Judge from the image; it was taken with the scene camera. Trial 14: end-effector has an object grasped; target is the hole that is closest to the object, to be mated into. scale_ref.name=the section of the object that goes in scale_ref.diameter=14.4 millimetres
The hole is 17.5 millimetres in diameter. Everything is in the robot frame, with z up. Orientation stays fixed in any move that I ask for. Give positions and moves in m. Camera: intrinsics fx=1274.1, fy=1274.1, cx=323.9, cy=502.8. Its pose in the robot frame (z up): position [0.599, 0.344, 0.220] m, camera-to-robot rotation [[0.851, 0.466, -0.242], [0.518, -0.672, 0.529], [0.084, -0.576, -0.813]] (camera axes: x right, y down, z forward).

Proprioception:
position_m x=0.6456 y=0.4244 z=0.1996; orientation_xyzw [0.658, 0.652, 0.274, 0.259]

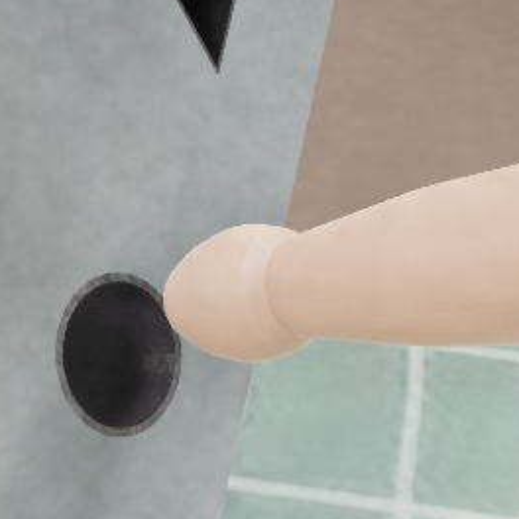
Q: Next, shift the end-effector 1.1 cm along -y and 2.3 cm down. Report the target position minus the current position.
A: x=0.0000 y=-0.0110 z=-0.0230
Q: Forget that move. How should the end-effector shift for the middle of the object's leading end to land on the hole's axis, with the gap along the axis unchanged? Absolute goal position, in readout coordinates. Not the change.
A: x=0.6486 y=0.4221 z=0.1950
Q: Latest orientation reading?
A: [0.658, 0.652, 0.274, 0.259]
